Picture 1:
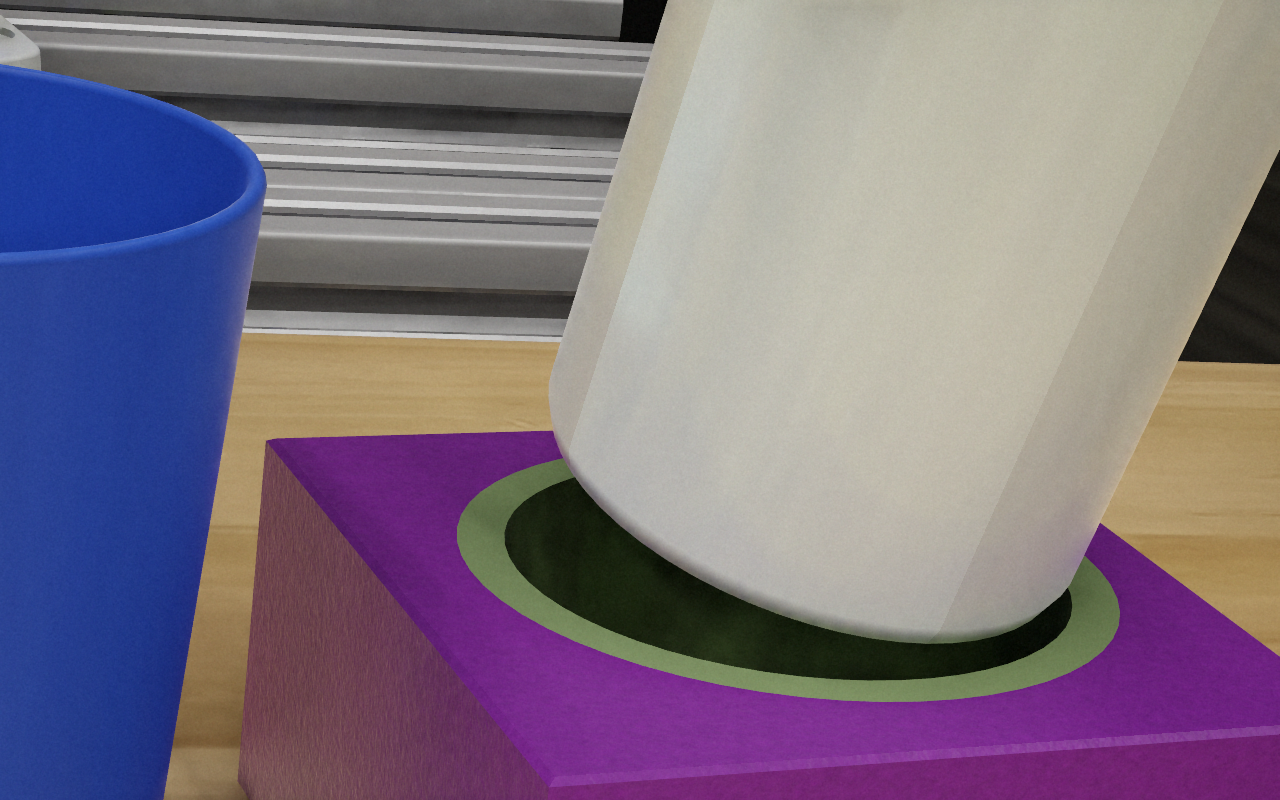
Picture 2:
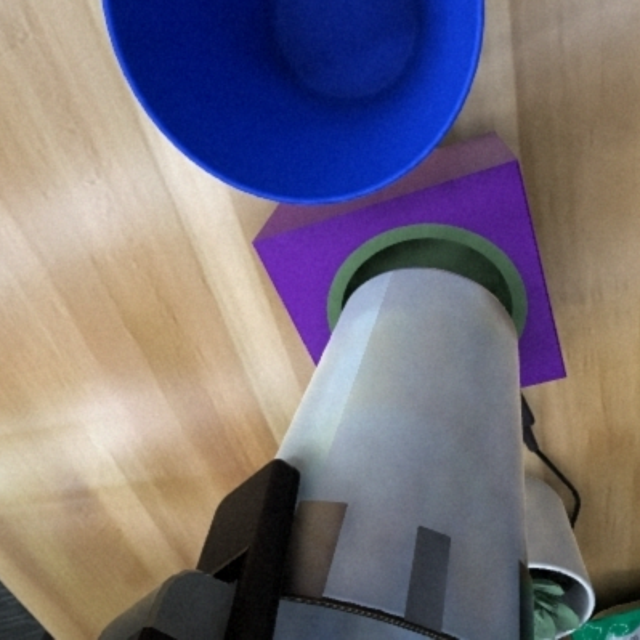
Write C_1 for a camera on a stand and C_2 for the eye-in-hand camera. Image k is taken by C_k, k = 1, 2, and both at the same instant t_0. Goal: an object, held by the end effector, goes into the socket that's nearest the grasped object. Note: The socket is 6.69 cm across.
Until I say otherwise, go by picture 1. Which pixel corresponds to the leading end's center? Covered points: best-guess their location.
(804, 490)
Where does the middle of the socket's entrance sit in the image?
(788, 563)
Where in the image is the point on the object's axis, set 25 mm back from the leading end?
(876, 309)
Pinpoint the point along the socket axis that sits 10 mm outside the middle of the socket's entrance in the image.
(799, 483)
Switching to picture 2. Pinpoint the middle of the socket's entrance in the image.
(426, 315)
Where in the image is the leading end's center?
(428, 331)
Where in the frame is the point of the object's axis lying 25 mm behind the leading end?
(417, 384)
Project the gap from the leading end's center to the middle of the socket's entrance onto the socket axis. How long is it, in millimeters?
9.0 mm
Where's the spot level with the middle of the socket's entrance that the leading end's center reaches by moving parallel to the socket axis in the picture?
(427, 317)
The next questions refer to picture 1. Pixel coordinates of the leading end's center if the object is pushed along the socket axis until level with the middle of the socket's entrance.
(794, 562)
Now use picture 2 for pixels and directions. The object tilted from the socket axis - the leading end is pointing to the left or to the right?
right
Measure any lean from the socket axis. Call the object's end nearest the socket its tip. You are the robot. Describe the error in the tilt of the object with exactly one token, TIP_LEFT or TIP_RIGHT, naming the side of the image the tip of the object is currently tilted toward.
TIP_RIGHT
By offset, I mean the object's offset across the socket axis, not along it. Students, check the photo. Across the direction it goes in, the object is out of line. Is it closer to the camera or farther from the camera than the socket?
Farther
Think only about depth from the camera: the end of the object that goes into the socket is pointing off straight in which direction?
Toward the camera
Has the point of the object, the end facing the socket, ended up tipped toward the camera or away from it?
Toward the camera
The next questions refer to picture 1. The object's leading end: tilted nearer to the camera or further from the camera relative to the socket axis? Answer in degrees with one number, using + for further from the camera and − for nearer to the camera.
9
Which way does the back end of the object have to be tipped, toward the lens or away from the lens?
Away from the lens
